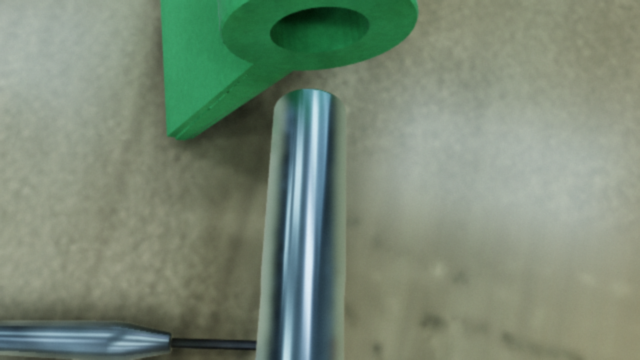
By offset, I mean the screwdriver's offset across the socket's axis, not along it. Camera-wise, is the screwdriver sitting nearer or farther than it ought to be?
farther
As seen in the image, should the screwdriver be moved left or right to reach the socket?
Right
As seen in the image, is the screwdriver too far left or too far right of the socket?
Too far left
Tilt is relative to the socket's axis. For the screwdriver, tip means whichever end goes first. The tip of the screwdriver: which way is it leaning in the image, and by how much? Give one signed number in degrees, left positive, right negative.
-6°
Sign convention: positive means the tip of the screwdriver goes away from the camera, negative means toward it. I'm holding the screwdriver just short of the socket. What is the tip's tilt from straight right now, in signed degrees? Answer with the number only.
19
